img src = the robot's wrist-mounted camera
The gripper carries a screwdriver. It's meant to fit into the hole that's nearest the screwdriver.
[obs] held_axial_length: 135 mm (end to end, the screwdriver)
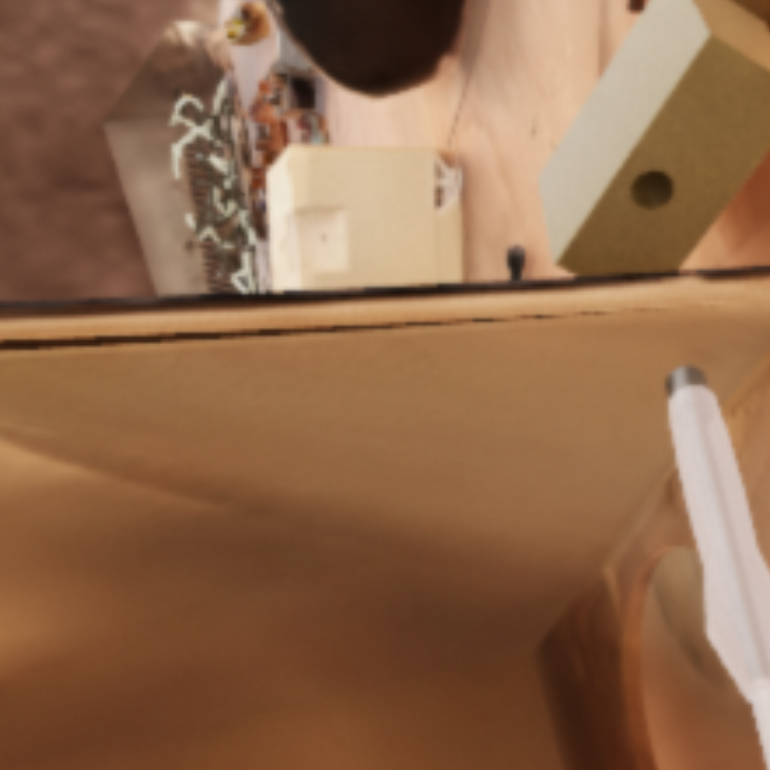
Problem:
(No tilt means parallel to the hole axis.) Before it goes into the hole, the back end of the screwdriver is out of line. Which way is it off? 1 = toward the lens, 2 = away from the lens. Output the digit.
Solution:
1
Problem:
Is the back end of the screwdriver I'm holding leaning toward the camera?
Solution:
Yes.
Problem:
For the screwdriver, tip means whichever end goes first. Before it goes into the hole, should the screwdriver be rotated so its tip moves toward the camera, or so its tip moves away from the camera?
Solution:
It should be rotated so its tip moves toward the camera.
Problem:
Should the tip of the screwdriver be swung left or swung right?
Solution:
It should be swung left.
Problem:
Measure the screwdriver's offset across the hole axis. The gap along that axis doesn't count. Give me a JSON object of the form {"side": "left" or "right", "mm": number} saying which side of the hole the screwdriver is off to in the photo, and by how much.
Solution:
{"side": "left", "mm": 5.8}
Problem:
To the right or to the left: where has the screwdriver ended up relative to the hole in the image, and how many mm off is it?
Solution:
To the left, 5.8 mm
